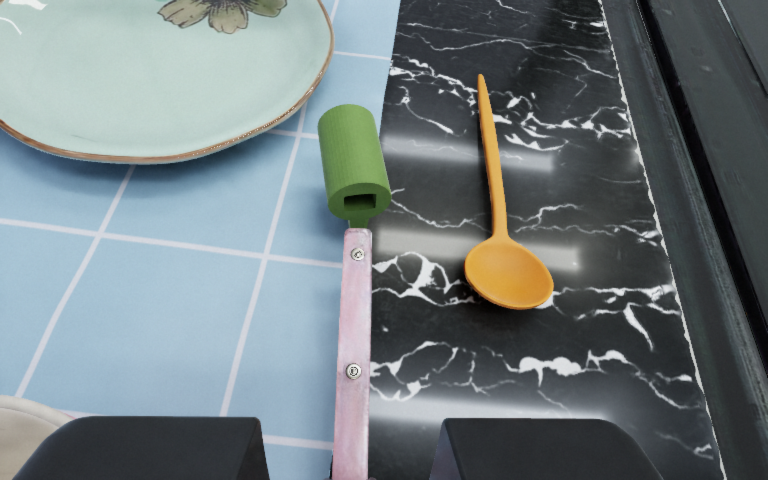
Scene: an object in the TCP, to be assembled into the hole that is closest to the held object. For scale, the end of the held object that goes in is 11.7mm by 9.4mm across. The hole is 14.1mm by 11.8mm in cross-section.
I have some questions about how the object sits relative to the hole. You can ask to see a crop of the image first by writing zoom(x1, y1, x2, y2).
zoom(290, 180, 440, 330)
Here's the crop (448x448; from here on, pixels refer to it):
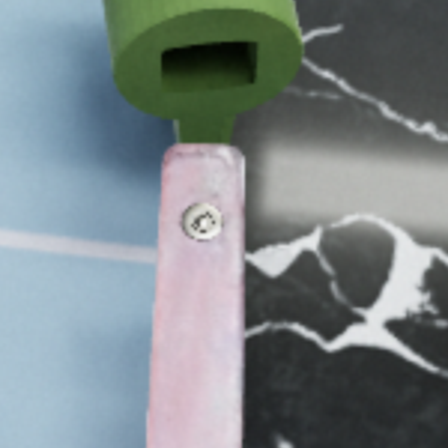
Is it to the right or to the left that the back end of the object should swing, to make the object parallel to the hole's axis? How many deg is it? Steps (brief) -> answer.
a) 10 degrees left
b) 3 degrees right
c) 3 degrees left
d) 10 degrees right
Leading end at x=204, y=156
30 mm back along its center line: x=197, y=359
If it were straight, that would be at x=237, y=352
The difference has a component of 40.8 px to the left
At about 7.78 px/mm, that's 40.8 / 7.78 = 5.2 mm
Its back end leans asin(5.2 / 30) = 10° that way, so its leading end points to the right
So: d
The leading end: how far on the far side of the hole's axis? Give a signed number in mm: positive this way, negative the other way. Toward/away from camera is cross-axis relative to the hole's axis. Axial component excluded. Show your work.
Leading end at x=204, y=156, hole at x=209, y=67
Gap along the axis ≈ 15.1 mm
Pushed straight in, it lands at x=189, y=68
Its miss has a component of 2.0 px nearer to the camera
Scale that way ≈ 4.01 px/mm
Offset = 2.0 / 4.01 = 0.5 mm
So: -0.5
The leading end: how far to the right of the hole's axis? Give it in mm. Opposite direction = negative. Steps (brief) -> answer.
Leading end at x=204, y=156, hole at x=209, y=67
Gap along the axis ≈ 15.1 mm
Pushed straight in, it lands at x=189, y=68
Its miss has a component of 19.6 px to the left
Scale that way ≈ 6.91 px/mm
Offset = 19.6 / 6.91 = 2.8 mm
So: -2.8
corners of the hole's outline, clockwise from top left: x=160, y=47, x=259, y=38, x=255, y=85, x=161, y=95
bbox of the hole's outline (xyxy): [160, 38, 259, 95]
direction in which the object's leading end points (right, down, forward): [0.00, -0.88, 0.47]
